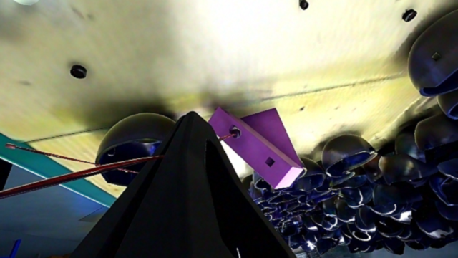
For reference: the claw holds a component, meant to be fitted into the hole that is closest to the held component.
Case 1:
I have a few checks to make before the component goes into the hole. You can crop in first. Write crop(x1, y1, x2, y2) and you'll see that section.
crop(200, 80, 300, 180)
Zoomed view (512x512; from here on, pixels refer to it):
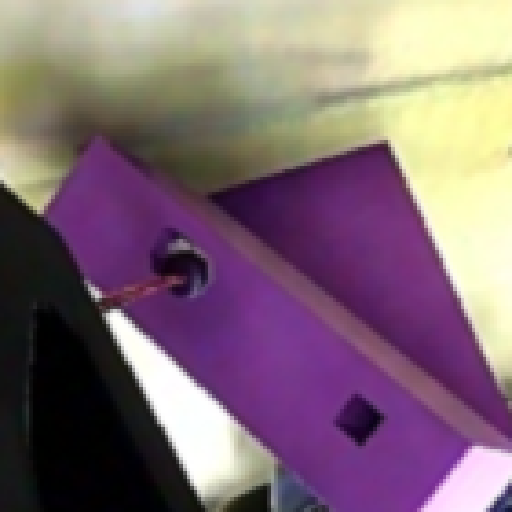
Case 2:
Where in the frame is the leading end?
(190, 269)
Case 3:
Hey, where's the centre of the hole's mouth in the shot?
(170, 256)
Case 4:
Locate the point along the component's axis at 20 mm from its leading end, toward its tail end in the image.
(147, 281)
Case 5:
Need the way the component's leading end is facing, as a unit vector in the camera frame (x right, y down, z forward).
[0.28, -0.05, 0.96]
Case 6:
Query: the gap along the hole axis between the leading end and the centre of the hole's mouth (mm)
4
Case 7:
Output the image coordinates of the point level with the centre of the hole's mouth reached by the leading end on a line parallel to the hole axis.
(202, 274)
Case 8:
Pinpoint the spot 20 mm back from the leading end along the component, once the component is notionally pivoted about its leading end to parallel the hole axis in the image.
(114, 236)
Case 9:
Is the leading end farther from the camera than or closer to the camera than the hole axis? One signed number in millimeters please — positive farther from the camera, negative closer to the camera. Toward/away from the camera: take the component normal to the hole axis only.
-6
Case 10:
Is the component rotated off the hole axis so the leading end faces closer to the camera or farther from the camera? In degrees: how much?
17° farther
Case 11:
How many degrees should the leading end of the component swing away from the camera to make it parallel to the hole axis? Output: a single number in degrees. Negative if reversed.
-17
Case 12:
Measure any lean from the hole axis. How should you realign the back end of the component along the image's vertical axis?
Tilt it up
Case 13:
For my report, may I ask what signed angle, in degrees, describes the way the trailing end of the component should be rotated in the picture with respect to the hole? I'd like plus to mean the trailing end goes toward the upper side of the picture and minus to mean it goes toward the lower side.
+9°
